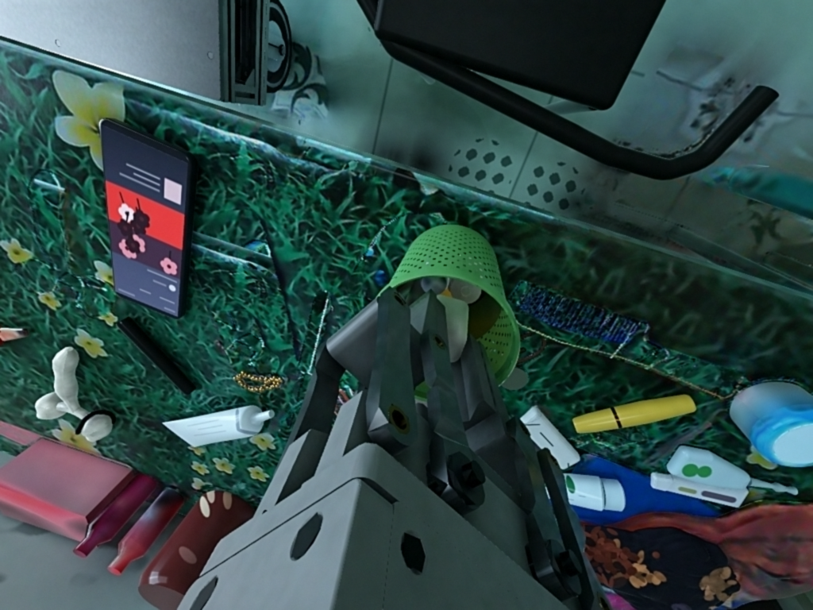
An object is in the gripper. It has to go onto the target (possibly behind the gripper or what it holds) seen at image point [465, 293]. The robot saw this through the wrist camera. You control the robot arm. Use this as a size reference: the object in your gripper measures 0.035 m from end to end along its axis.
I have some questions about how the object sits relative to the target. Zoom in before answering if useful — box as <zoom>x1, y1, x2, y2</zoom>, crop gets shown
<zoom>410, 250, 510, 350</zoom>
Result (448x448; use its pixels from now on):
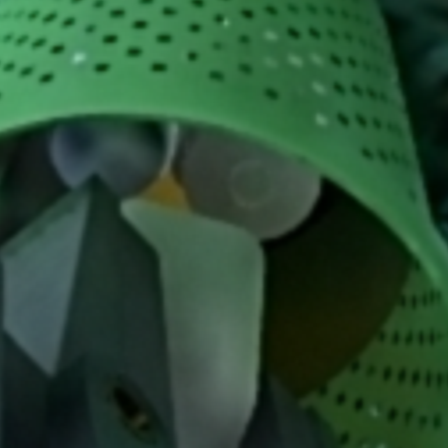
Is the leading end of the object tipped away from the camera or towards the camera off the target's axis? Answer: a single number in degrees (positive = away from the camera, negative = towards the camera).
-1
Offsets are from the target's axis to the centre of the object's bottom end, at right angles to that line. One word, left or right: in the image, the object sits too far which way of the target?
left
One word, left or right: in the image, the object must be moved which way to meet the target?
right
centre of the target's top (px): (250, 194)
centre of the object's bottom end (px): (170, 277)
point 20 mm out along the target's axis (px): (248, 258)
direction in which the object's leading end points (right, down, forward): [0.19, -0.47, 0.86]
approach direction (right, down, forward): [0.17, -0.46, 0.87]
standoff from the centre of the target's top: 28.4 mm
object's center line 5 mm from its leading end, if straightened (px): (168, 295)
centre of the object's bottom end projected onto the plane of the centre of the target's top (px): (182, 184)
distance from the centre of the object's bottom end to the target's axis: 10.0 mm
